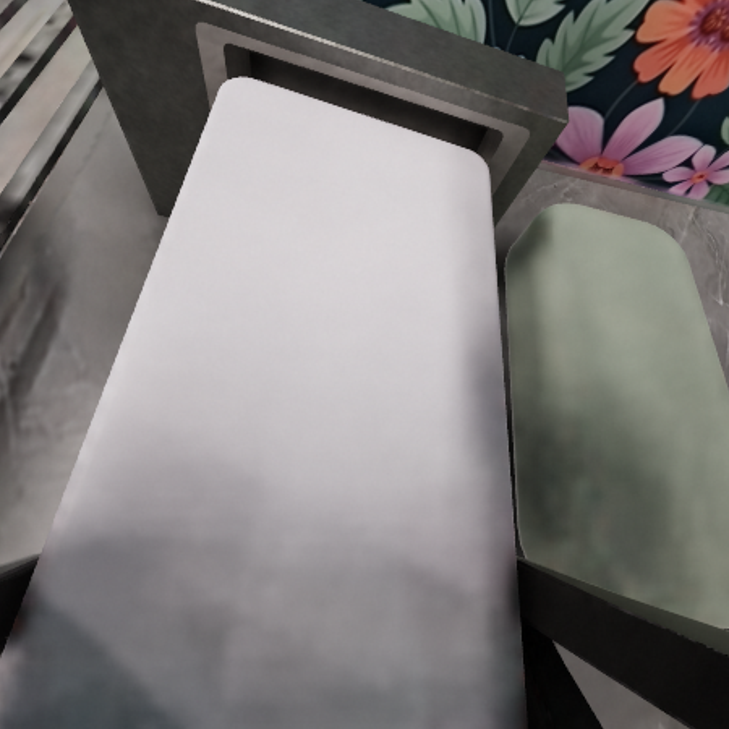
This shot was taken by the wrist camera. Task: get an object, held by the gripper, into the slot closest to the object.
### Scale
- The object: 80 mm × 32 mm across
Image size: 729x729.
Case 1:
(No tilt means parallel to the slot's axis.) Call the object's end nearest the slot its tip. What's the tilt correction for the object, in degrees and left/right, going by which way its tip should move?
5° right
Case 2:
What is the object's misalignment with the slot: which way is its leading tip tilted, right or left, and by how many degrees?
Left, 5 degrees
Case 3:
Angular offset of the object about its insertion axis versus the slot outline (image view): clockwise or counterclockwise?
clockwise
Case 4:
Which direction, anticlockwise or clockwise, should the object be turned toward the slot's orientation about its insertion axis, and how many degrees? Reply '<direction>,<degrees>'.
anticlockwise,4
